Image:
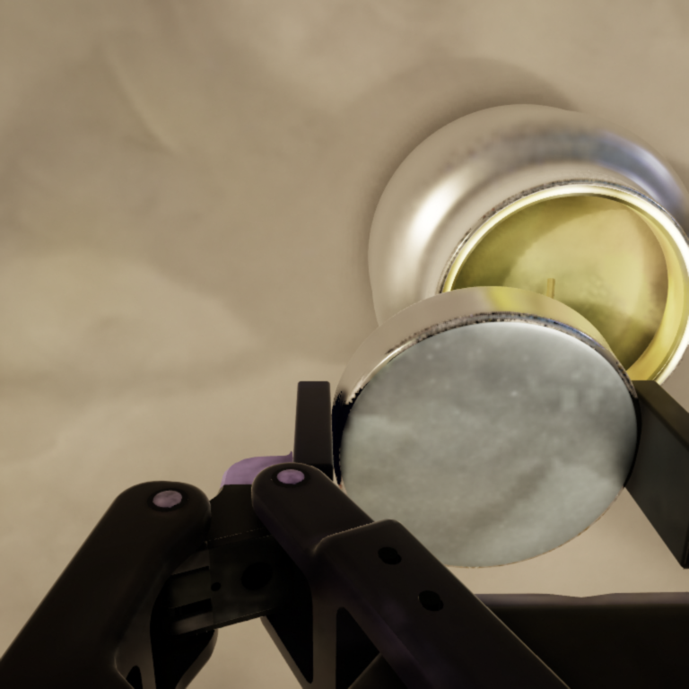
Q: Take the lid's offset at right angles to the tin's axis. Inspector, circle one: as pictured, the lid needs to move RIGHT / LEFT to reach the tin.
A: Right
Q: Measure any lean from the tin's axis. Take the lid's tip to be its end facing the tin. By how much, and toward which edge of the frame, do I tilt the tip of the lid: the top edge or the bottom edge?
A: 6.4° toward the bottom edge
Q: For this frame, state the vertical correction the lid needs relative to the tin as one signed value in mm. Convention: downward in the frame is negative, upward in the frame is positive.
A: +21.7 mm
